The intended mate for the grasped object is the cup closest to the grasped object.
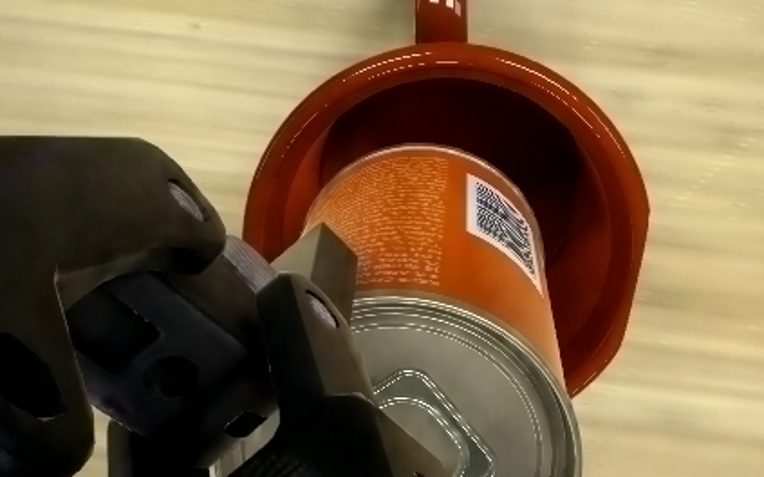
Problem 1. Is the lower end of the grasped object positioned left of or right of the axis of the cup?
left

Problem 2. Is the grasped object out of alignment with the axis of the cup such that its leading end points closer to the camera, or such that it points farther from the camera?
closer

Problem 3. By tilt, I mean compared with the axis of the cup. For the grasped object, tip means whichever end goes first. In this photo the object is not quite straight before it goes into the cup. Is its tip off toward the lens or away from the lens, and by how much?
Toward the lens, 3.9°

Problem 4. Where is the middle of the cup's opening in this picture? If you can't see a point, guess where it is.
[444, 256]

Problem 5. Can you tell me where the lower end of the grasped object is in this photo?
[420, 262]

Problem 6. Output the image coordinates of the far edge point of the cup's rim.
[425, 425]

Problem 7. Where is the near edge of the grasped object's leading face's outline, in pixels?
[432, 142]

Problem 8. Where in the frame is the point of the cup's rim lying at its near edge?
[465, 65]

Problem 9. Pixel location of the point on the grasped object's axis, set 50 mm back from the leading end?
[408, 361]

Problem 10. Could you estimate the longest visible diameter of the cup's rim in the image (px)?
374 px

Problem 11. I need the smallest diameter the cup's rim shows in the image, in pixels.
355 px

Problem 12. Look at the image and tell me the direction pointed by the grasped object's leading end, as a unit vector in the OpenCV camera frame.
[0.07, -0.39, 0.92]

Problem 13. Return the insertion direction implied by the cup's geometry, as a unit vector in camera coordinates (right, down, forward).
[0.07, -0.33, 0.94]

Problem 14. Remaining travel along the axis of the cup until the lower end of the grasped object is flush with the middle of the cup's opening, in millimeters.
6.3 mm

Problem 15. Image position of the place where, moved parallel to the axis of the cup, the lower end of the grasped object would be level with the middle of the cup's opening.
[421, 254]
